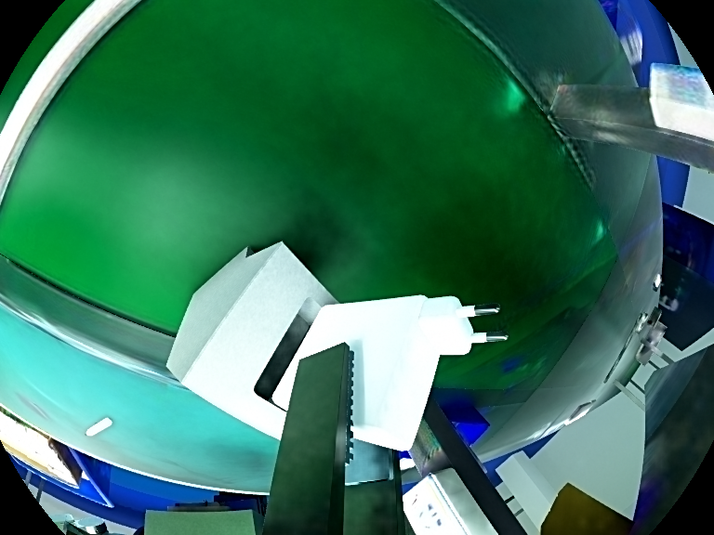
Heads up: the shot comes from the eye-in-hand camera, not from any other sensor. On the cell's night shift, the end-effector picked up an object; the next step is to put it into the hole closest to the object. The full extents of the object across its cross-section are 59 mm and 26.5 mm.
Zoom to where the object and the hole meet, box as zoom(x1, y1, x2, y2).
zoom(240, 175, 600, 535)
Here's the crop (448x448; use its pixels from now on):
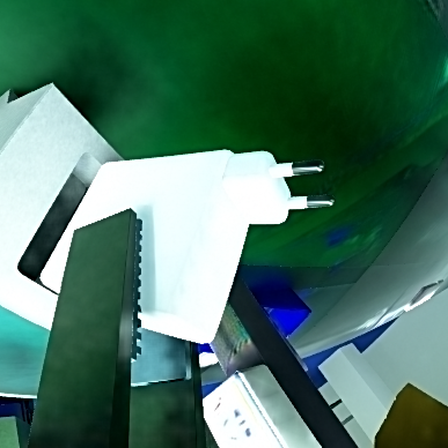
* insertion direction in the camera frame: [-0.73, 0.17, 0.66]
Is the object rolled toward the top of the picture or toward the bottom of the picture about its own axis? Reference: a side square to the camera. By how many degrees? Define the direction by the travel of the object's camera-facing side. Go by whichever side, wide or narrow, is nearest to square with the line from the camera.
up, 25°
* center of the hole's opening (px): (74,224)
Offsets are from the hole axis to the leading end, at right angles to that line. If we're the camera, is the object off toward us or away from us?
away from us
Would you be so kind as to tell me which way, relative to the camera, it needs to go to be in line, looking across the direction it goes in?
Toward the camera
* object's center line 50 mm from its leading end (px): (190,243)
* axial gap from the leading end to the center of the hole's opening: 5 mm
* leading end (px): (90,233)
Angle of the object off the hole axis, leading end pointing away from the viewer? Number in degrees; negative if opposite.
-1
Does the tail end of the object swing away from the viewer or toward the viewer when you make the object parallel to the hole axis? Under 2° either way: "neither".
neither
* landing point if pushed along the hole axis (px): (84,232)
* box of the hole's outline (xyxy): [14, 149, 123, 299]
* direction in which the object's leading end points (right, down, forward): [-0.75, 0.16, 0.64]
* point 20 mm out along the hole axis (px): (105,227)
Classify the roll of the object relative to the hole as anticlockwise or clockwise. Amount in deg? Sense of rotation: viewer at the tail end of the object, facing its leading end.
clockwise, 1°
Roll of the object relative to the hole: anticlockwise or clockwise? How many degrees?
clockwise, 1°
